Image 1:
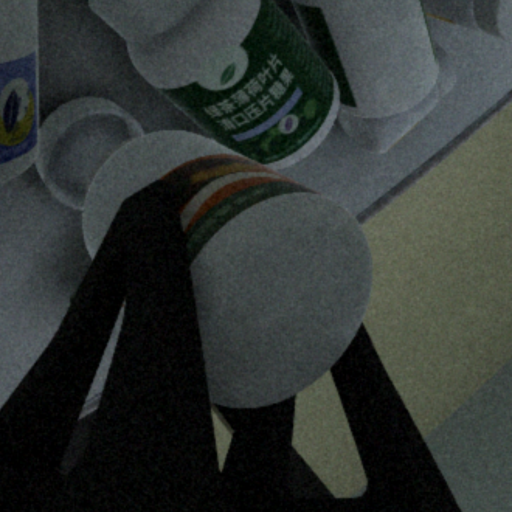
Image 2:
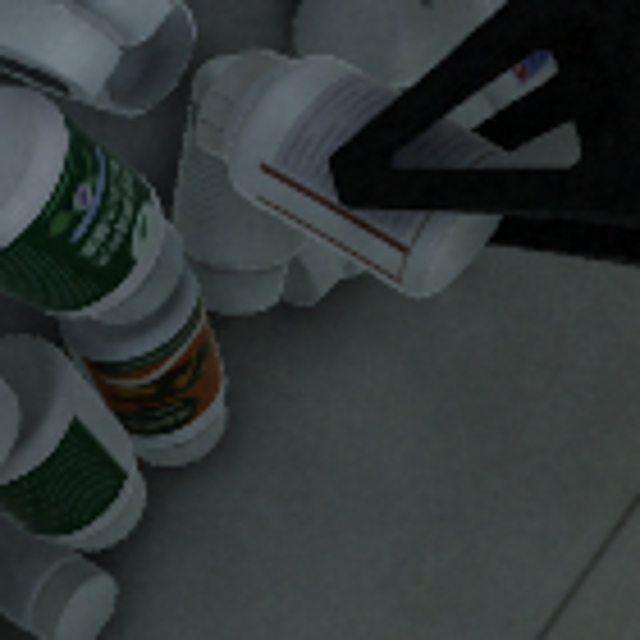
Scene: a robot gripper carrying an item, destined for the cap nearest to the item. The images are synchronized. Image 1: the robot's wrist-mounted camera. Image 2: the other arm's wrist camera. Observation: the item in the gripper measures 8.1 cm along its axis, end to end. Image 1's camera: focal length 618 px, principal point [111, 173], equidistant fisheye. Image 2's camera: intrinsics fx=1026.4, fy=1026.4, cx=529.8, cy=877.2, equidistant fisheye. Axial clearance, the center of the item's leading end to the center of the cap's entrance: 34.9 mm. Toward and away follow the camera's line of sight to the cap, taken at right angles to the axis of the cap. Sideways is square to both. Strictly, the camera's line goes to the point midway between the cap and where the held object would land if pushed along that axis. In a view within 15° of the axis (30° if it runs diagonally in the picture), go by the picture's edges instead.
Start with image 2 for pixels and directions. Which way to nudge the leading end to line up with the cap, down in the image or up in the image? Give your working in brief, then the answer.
Leading end at [237, 99], cap at [149, 56]
Gap along the axis ≈ 34.9 mm
Pushed straight in, it lands at [148, 70]
Its miss has a component of 14.0 px down in the image
Scale that way ≈ 3.3 px/mm
Offset = 14.0 / 3.3 = 4.2 mm
Final answer: Up
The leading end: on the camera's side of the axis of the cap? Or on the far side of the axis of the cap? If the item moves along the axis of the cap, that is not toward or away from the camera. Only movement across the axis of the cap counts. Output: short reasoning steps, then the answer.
Image 2: leading end at [237, 99], cap at [149, 56]
Image 1: leading end at [137, 192], cap at [98, 161]
Let g be the gap along the axis, d the offset away from image 2's camera, and s the offset downward in image 2
s ≈ 4.3 mm
In image 2 it looks 28.1 mm out along the axis: 0.76 g + 0.65 d - 0.01 s = 28.1
In image 1 it looks 14.8 mm out along the axis: 0.53 g - 0.75 d - 0.4 s = 14.8
Solving: g = 34.8 mm, d = 2.6 mm
Final answer: Far side
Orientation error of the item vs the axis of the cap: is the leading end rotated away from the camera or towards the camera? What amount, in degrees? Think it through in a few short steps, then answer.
If it were straight, the item would be seen about 55° from end-on
It's seen about 61° from end-on
Its tail end leans 61 - 55 = 6° away from the camera, so its leading end points towards the camera
Final answer: 6° towards
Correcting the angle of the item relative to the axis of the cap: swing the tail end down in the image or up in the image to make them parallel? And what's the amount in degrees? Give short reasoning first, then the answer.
Leading end at [237, 99]
50 mm back along its center line: [378, 176]
If it were straight, that would be at [382, 155]
The difference has a component of 21.4 px down in the image
At about 3.65 px/mm, that's 21.4 / 3.65 = 5.9 mm
Its tail end leans asin(5.9 / 50) = 7° that way, so its leading end points up in the image
Final answer: 7° up
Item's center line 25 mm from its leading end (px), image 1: [172, 220]
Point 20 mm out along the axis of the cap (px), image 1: [119, 185]
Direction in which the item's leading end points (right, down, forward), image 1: [-0.33, -0.27, 0.90]
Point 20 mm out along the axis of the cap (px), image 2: [199, 71]
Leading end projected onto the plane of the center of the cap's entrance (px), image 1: [96, 149]
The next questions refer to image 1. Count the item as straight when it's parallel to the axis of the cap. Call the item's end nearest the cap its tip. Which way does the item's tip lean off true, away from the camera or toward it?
Away
